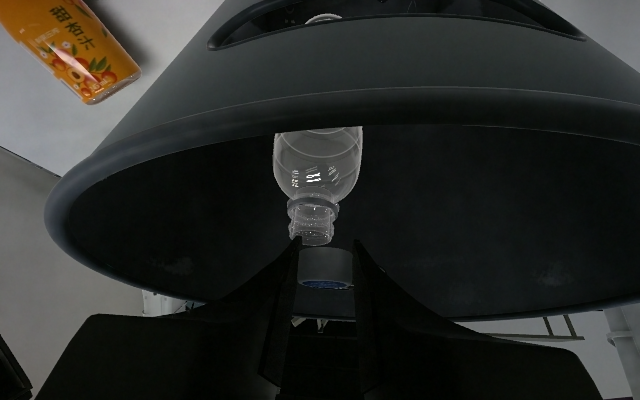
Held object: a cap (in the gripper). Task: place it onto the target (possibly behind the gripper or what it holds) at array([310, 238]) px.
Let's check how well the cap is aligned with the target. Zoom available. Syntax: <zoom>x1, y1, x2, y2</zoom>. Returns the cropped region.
<zoom>260, 200, 390, 330</zoom>
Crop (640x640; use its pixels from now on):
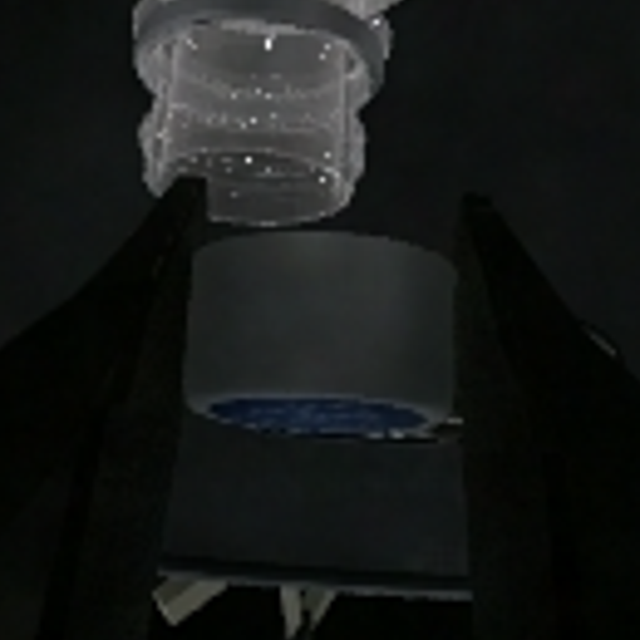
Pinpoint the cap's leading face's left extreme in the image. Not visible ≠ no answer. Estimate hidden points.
(190,262)
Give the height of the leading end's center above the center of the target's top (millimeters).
8.3 mm
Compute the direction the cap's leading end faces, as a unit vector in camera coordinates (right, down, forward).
[0.05, -0.89, 0.46]
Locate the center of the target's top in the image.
(248,189)
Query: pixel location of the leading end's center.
(322,269)
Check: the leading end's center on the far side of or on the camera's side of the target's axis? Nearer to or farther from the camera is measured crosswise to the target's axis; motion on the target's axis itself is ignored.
Far side
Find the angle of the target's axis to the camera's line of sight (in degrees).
67.9°
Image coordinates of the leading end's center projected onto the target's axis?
(243,256)
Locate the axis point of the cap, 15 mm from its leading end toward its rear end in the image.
(317,402)
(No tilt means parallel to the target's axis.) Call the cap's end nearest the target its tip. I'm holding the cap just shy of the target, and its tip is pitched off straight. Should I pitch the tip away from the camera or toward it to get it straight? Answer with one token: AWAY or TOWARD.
AWAY
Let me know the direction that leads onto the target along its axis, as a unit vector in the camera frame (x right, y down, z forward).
[0.05, -0.85, 0.52]
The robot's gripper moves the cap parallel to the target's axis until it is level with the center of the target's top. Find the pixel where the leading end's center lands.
(325,202)
